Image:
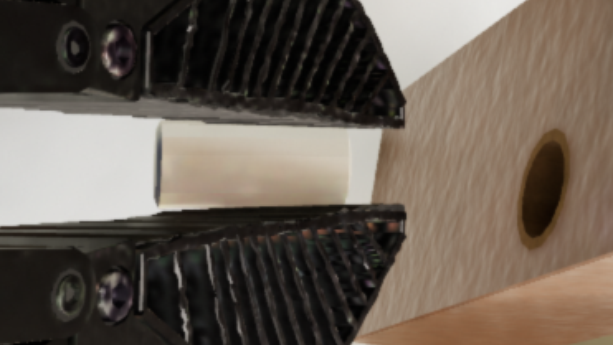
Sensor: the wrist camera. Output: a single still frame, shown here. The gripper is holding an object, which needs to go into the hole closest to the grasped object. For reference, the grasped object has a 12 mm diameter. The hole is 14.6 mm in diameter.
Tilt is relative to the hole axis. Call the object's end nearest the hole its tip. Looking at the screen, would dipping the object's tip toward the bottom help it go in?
Yes

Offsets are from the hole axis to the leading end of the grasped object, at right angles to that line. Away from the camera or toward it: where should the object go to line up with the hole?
Toward it

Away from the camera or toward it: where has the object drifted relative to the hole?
Away from it

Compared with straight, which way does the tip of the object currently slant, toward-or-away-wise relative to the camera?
Toward the camera

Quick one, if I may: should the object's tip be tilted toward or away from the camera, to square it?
Away

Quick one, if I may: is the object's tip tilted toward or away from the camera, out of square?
Toward

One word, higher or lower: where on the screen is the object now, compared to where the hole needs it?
lower

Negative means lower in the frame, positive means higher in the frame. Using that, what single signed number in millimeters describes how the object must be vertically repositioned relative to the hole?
+2.7 mm

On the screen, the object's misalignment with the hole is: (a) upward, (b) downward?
(b) downward
